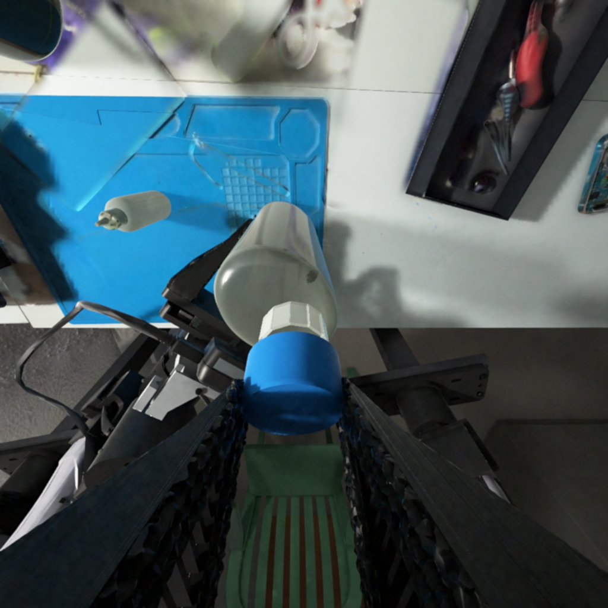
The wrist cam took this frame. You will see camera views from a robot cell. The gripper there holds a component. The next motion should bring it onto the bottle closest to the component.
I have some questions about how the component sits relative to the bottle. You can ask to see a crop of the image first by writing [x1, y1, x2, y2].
[210, 290, 360, 440]
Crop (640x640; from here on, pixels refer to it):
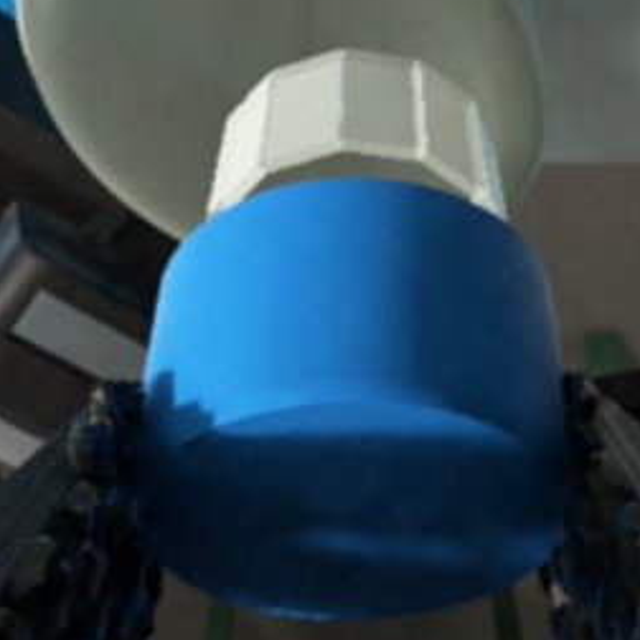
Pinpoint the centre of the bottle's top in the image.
[356, 268]
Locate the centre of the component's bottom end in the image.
[356, 313]
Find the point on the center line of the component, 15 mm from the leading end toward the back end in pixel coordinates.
[355, 453]
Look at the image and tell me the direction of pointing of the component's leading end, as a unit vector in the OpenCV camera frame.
[-0.03, -0.64, 0.77]
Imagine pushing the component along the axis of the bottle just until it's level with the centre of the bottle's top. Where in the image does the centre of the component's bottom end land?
[357, 268]
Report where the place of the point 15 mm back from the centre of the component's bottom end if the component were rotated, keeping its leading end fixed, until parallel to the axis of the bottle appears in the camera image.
[355, 435]
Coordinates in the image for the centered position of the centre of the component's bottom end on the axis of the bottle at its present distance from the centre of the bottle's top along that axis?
[355, 313]
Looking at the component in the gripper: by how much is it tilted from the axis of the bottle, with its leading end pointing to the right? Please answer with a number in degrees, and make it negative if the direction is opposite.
0
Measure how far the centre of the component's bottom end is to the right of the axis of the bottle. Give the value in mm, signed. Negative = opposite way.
0.1
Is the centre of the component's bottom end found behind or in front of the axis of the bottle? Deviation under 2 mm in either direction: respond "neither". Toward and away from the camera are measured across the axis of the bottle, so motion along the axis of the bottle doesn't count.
neither
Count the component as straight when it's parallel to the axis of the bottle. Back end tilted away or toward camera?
away
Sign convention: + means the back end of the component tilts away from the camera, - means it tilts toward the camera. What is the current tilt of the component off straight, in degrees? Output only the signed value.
+10
